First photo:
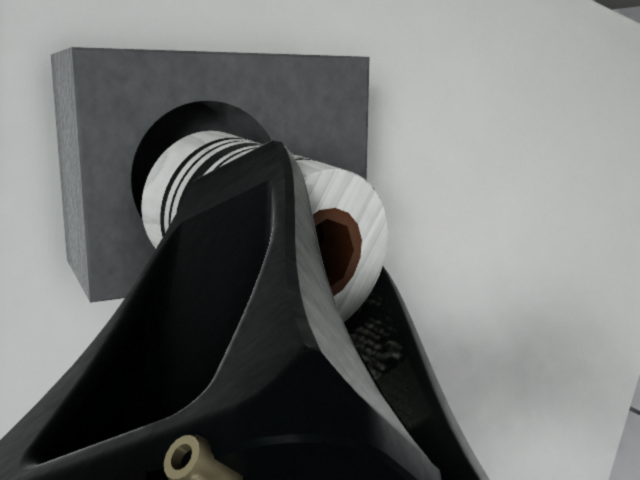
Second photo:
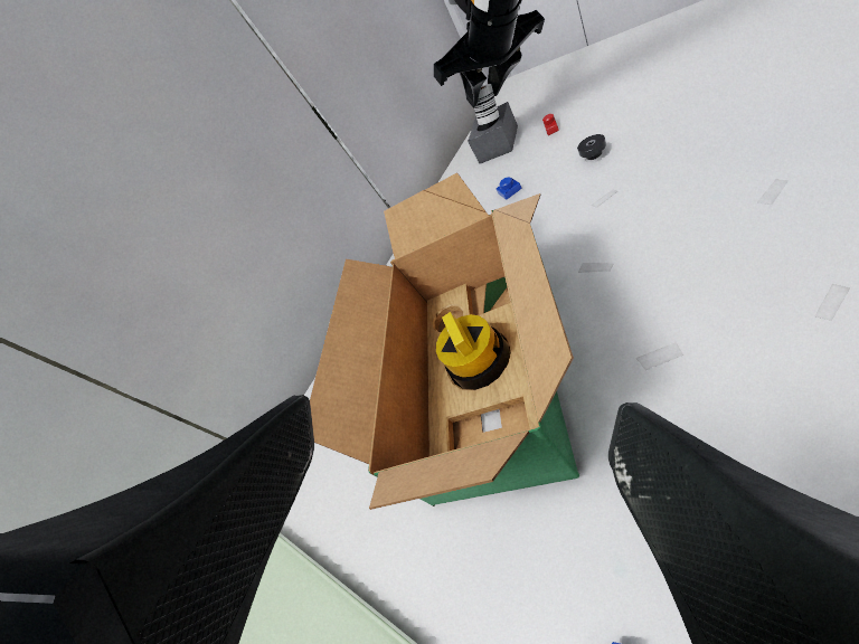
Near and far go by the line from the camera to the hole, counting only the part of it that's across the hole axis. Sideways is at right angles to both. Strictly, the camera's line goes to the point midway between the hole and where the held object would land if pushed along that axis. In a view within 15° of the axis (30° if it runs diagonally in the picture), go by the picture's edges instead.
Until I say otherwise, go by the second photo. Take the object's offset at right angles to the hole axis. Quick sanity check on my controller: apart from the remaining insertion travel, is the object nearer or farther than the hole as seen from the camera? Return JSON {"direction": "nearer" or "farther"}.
{"direction": "nearer"}
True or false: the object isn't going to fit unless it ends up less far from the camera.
False
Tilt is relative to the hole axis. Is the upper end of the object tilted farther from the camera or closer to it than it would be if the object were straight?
farther
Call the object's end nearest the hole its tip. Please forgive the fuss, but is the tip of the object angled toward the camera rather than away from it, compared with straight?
Yes
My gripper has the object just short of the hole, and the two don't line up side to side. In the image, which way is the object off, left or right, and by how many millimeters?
Right, 3.3 mm
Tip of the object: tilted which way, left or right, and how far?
9.2° to the left
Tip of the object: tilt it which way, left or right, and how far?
9.2° to the right
